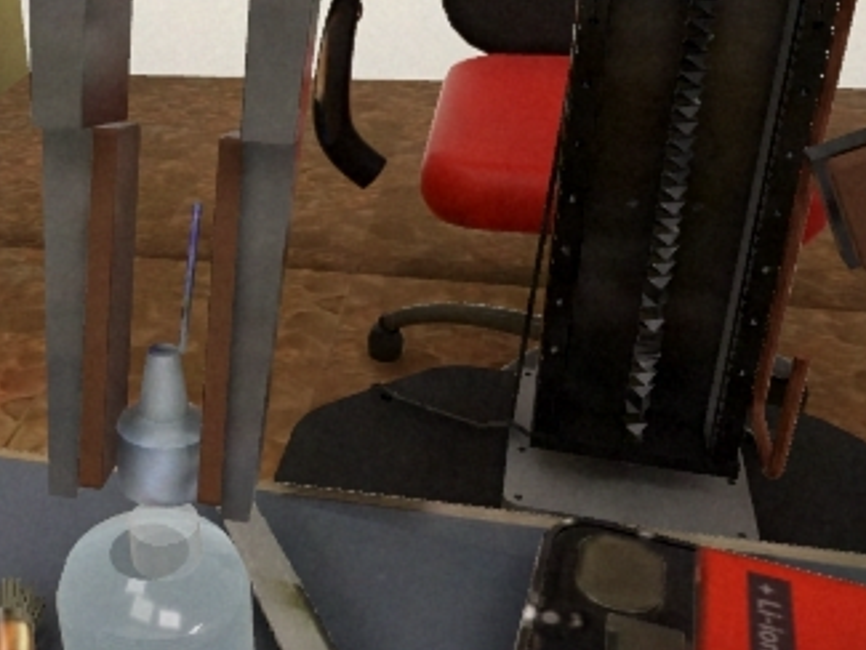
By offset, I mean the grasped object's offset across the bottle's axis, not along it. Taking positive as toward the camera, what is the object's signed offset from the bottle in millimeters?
-4.2 mm
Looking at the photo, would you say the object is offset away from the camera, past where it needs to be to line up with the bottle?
Yes
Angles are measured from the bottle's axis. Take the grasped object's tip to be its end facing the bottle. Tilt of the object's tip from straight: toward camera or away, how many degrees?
Toward, 5°
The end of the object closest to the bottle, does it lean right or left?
It leans left.
